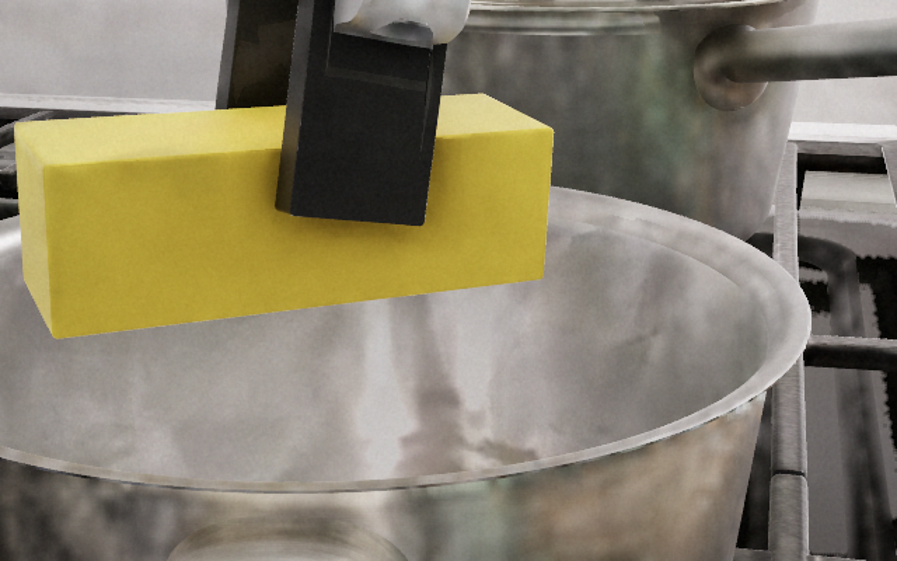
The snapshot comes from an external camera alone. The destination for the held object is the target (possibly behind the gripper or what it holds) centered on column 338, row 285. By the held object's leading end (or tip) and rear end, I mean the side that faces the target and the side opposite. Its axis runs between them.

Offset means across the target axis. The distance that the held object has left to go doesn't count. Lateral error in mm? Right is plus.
-8 mm

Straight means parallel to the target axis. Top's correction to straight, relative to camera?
3° away from the camera.

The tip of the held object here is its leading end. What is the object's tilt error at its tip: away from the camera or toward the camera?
The tip is off by 3° away from the camera.

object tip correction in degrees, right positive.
2

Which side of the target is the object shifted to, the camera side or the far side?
The camera side, 5 mm.

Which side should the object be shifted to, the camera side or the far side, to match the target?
The far side, 5 mm.
